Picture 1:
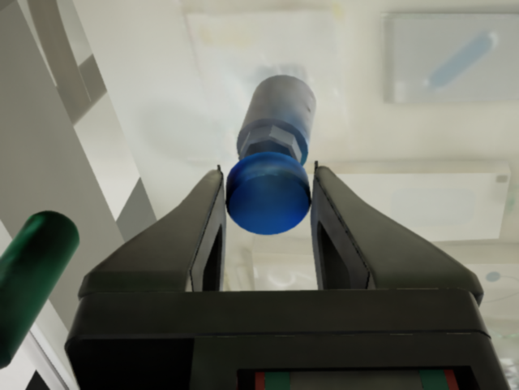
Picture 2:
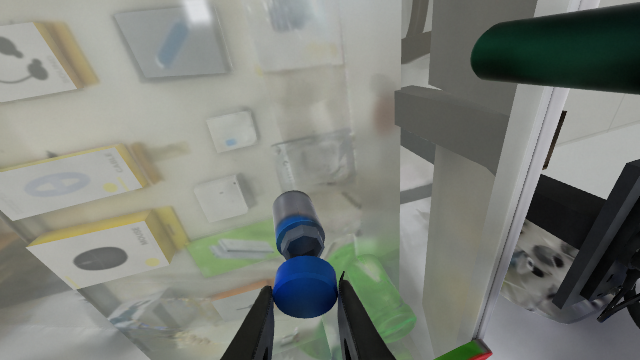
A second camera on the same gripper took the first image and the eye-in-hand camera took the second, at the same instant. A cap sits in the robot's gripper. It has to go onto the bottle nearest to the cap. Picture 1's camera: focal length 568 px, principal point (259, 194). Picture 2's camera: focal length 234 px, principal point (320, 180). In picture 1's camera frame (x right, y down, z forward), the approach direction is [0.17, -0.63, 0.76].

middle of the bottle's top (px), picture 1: (268, 161)
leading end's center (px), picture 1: (267, 185)
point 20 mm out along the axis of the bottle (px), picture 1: (258, 200)
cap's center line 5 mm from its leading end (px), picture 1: (268, 195)
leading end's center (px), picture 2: (305, 278)
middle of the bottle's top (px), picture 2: (303, 250)
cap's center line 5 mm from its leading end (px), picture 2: (305, 288)
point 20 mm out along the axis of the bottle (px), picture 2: (312, 285)
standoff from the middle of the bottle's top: 14.6 mm
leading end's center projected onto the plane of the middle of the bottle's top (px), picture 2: (300, 253)
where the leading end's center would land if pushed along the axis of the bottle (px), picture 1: (274, 158)

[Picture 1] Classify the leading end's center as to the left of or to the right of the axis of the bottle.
right

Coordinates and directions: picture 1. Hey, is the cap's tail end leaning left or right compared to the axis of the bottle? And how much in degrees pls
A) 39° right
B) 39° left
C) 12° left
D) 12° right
D

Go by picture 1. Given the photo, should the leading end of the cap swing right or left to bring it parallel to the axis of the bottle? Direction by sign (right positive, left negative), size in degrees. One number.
12

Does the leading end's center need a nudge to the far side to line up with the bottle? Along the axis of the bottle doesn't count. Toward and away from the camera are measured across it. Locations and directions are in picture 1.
yes

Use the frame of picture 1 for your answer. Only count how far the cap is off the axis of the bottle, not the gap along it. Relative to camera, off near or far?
Near

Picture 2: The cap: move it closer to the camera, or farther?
Closer

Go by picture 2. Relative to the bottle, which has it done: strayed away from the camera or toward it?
away

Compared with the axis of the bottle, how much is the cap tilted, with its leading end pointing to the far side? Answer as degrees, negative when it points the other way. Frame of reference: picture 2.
2

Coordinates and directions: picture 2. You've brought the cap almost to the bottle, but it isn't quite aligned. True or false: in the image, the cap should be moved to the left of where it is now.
False
